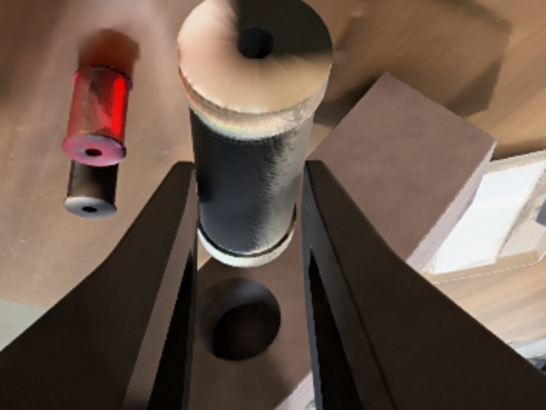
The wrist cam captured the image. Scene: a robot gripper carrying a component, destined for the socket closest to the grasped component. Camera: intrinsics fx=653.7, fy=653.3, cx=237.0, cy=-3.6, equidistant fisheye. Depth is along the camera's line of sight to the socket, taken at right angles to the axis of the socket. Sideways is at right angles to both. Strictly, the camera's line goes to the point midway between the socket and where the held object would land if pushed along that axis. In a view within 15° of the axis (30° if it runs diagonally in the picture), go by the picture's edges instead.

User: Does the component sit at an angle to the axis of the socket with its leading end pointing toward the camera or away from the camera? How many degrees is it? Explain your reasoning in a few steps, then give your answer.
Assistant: Leading end at (245, 223)
50 mm back along its center line: (252, 93)
If it were straight, that would be at (199, 94)
The difference has a component of 18.5 px toward the camera
At about 5.76 px/mm, that's 18.5 / 5.76 = 3.2 mm
Its rear end leans asin(3.2 / 50) = 4° that way, so its leading end points away from the camera
Final answer: Away, 4°
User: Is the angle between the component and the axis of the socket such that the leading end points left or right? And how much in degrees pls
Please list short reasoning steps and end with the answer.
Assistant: Leading end at (245, 223)
50 mm back along its center line: (252, 93)
If it were straight, that would be at (199, 94)
The difference has a component of 48.0 px right
At about 6.92 px/mm, that's 48.0 / 6.92 = 6.9 mm
Its rear end leans asin(6.9 / 50) = 8° that way, so its leading end points left
Final answer: Left, 8°
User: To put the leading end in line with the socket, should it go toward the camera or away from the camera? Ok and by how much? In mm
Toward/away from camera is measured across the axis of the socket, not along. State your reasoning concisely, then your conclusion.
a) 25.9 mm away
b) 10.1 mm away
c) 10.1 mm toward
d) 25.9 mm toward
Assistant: Leading end at (245, 223), socket at (236, 318)
Gap along the axis ≈ 28.9 mm
Pushed straight in, it lands at (261, 265)
Its miss has a component of 38.5 px away from the camera
Scale that way ≈ 3.82 px/mm
Offset = 38.5 / 3.82 = 10.1 mm
Final answer: c
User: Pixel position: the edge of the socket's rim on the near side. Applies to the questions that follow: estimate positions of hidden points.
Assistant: (255, 357)
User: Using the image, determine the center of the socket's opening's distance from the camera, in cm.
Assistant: 16.3 cm
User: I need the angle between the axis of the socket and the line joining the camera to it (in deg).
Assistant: 16°
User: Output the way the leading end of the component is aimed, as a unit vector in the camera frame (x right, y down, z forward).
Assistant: [-0.01, 0.66, 0.75]
